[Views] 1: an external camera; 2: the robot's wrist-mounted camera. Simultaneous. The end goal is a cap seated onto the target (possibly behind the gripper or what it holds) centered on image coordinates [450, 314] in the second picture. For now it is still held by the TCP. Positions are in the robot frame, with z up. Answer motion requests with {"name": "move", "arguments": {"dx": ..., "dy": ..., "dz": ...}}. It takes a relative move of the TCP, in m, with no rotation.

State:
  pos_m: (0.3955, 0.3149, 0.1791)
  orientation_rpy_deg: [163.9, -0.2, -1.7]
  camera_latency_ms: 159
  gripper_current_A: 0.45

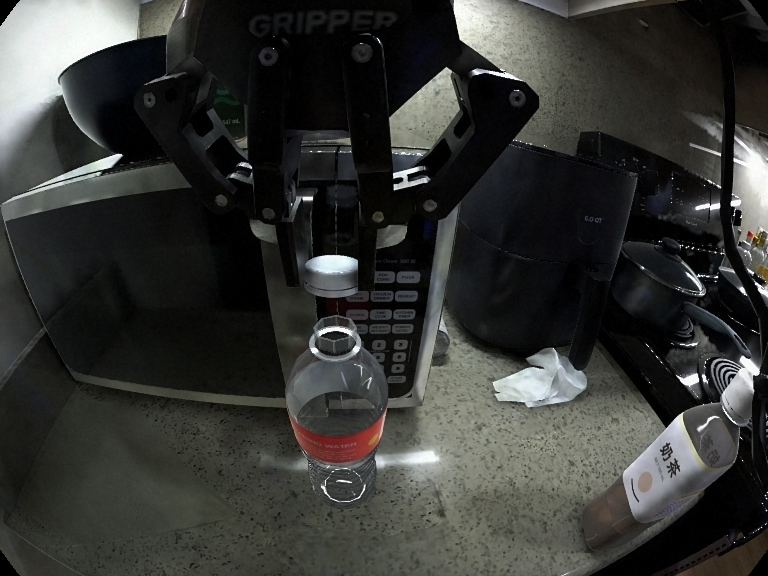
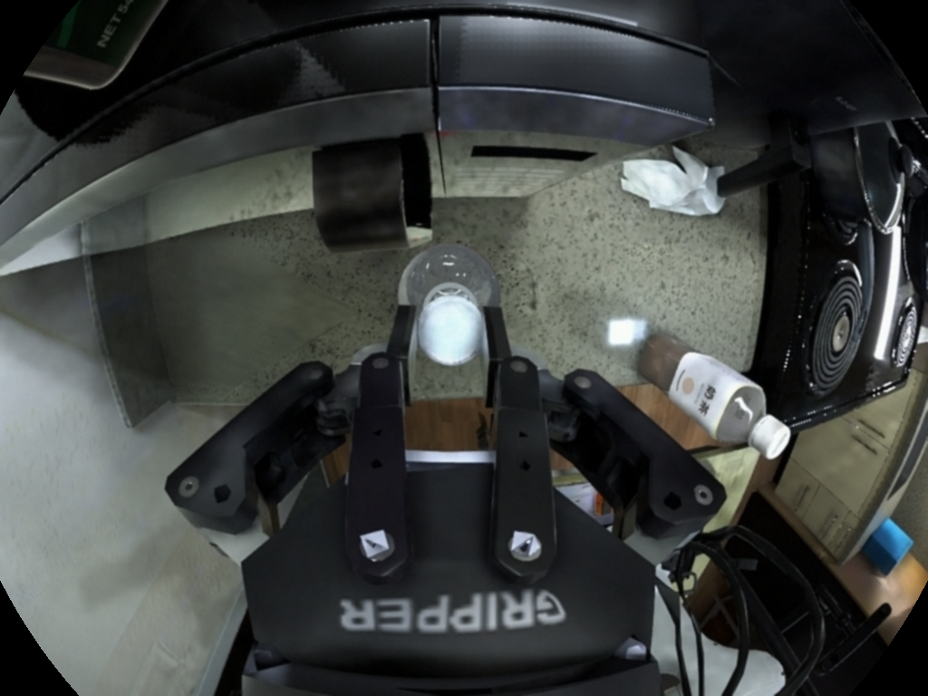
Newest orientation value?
[163.9, -0.2, -1.7]
